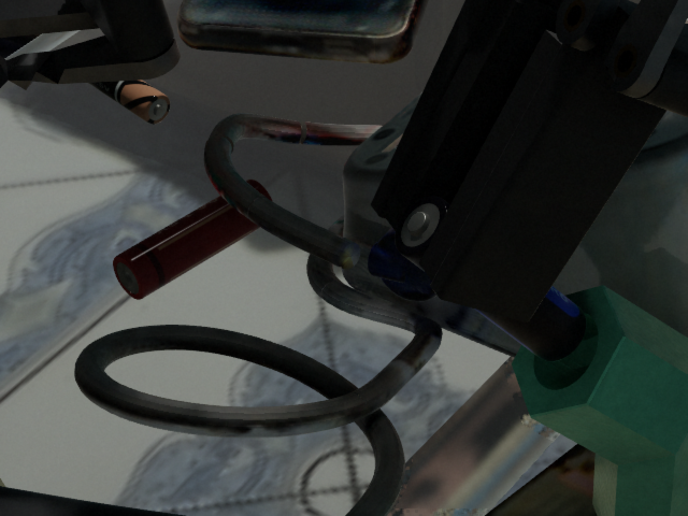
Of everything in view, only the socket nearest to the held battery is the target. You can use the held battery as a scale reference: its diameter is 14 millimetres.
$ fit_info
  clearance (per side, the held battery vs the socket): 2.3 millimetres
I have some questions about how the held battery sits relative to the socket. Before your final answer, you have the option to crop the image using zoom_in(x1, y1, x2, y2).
zoom_in(490, 240, 650, 400)
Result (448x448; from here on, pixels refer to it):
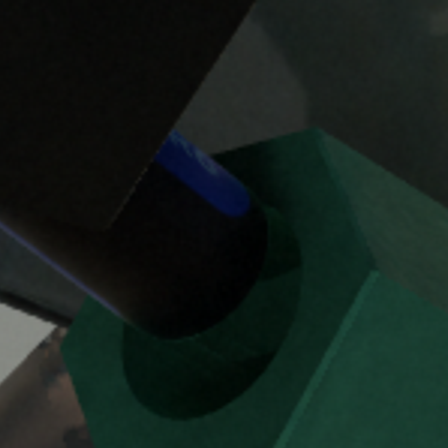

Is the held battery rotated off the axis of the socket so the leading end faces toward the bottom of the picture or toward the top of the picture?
Down

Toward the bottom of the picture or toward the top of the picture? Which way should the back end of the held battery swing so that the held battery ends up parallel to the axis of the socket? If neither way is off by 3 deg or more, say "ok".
Down

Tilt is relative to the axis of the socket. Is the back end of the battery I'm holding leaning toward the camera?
Yes.

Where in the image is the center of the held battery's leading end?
(199, 264)

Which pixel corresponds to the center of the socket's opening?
(210, 309)

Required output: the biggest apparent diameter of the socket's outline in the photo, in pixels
238

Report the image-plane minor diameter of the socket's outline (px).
156

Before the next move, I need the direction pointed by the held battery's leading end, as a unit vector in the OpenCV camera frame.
[0.65, 0.48, 0.59]

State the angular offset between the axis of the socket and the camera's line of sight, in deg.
49

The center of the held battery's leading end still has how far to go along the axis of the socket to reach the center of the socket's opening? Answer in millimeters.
2.5 mm

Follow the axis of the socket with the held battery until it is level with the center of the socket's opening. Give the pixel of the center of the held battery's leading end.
(221, 277)
